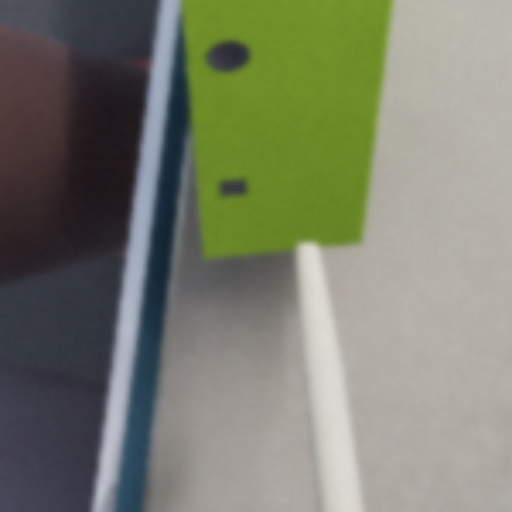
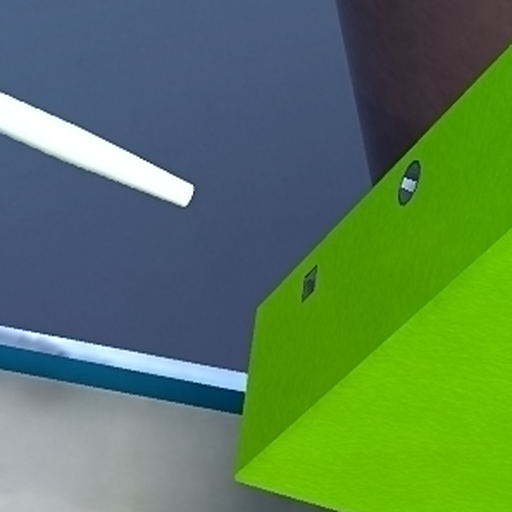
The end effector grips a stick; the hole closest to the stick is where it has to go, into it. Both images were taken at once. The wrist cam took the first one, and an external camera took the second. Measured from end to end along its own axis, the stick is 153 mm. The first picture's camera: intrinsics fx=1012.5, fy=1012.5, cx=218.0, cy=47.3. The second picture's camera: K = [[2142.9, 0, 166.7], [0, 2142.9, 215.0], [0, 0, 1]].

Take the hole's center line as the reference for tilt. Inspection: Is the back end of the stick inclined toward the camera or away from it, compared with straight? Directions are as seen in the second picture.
The back end is inclined 4° toward the camera.
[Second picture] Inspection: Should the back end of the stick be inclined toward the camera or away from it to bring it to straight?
The back end should be inclined 4° away from the camera.
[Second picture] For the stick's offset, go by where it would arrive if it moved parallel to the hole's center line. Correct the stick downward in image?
No
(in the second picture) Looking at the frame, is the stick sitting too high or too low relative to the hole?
Too low
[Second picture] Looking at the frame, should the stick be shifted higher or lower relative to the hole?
Higher
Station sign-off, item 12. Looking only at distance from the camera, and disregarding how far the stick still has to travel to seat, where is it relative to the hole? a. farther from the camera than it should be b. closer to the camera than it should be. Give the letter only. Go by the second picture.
a
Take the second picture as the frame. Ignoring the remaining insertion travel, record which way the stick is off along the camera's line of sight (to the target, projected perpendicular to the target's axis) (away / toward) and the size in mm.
Away, 3 mm
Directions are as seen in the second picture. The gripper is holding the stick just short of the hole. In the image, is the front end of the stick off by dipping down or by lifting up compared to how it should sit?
down
